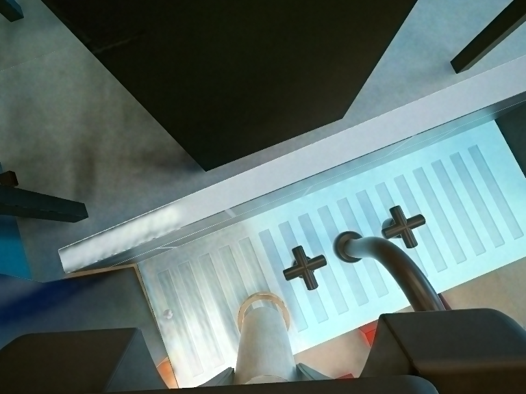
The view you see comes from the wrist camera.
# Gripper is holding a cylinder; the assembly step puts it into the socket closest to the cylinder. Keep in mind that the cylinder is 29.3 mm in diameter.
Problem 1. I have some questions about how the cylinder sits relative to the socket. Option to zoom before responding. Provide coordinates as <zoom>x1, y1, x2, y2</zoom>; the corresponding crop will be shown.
<zoom>190, 234, 350, 394</zoom>
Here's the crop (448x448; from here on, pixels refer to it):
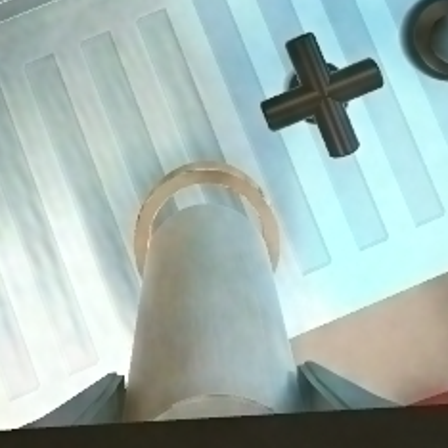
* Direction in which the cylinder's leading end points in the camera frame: [-0.01, 0.05, 1.00]

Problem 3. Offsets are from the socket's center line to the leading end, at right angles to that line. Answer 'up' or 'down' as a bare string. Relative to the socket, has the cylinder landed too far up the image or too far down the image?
up

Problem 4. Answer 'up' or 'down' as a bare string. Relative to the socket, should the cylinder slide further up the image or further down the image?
down

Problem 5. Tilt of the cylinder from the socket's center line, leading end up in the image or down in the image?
Up

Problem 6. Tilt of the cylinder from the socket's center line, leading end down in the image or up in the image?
Up

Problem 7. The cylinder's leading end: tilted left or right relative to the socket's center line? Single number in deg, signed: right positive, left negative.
-1
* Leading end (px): (207, 265)
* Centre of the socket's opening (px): (207, 244)
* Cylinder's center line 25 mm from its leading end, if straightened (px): (207, 297)
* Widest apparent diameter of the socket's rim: 123 px
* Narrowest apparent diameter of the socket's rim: 117 px
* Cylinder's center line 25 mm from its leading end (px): (209, 310)
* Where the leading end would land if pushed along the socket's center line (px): (206, 231)
